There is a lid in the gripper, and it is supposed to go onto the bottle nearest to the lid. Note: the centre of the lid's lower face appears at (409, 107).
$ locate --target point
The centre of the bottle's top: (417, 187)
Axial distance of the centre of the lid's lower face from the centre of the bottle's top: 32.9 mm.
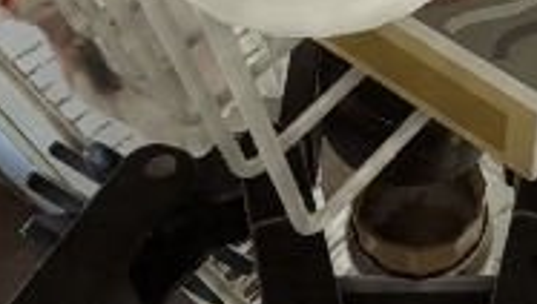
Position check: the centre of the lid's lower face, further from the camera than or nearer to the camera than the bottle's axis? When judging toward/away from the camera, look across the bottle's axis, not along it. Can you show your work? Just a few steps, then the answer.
Lower end at (409, 107), bottle at (417, 187)
Gap along the axis ≈ 32.9 mm
Pushed straight on, it lands at (415, 171)
Its miss has a component of 16.2 px further from the camera
Scale that way ≈ 3.17 px/mm
Offset = 16.2 / 3.17 = 5.1 mm
So: further
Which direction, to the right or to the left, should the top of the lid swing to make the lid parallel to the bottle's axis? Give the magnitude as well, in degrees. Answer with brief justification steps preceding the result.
Lower end at (409, 107)
10 mm back along its center line: (411, 84)
If it were straight, that would be at (407, 83)
The difference has a component of 3.3 px to the right
At about 4.22 px/mm, that's 3.3 / 4.22 = 0.8 mm
Its top leans asin(0.8 / 10) = 5° that way, so its lower end points to the left
So: left, 5°
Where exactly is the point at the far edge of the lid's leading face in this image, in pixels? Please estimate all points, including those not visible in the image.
(404, 37)
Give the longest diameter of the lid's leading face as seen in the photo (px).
178 px
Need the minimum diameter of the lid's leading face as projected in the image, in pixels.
150 px
